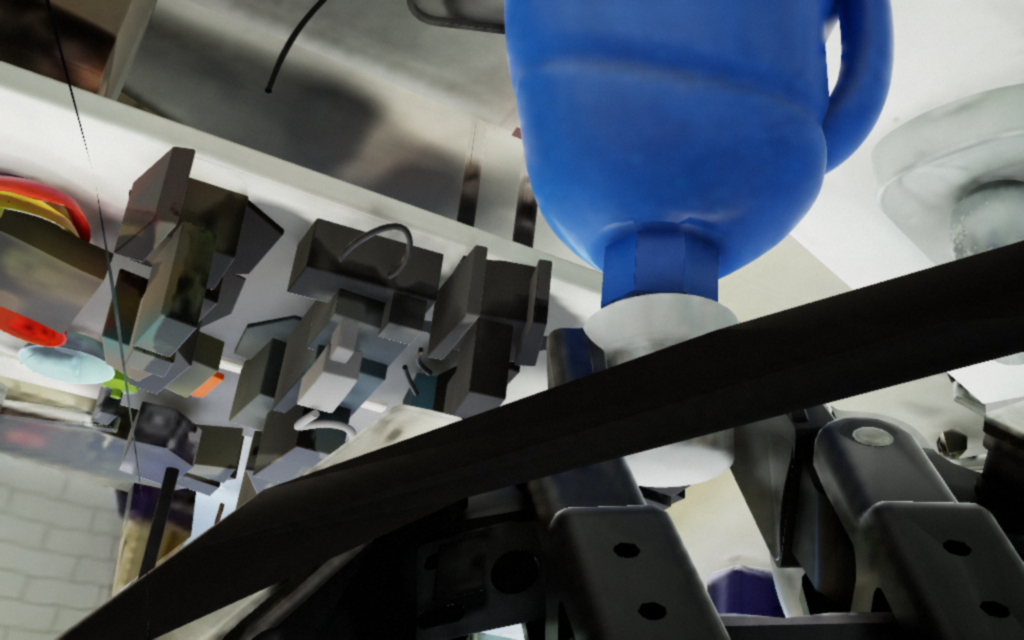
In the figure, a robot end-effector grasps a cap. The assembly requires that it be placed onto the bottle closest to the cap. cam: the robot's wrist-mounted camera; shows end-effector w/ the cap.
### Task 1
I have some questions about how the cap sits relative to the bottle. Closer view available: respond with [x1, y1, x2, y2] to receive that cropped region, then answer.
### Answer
[540, 210, 830, 500]
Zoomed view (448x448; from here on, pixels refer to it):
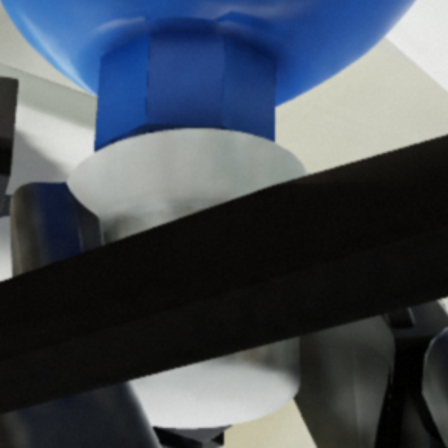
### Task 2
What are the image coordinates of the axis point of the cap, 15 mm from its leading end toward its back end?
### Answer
(196, 317)
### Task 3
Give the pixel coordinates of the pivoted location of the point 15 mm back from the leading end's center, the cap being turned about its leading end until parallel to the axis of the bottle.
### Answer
(179, 317)
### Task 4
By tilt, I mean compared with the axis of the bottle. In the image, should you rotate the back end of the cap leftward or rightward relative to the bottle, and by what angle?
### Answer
Leftward, 6°
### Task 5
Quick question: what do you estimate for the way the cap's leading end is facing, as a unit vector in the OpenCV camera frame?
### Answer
[-0.01, -0.88, 0.47]
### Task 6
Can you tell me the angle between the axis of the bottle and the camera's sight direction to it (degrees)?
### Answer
62
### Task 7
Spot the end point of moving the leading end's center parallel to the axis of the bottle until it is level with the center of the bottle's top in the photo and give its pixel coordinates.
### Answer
(186, 157)
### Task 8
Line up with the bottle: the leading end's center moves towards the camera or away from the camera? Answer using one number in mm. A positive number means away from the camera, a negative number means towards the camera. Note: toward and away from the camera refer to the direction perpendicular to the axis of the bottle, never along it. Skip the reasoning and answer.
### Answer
+2
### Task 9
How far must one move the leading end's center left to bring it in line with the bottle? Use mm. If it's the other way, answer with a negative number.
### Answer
0
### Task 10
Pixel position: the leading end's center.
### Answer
(185, 184)
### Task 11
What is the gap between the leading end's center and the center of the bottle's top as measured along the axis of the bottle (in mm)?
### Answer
3
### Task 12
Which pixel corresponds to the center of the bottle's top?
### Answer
(183, 168)
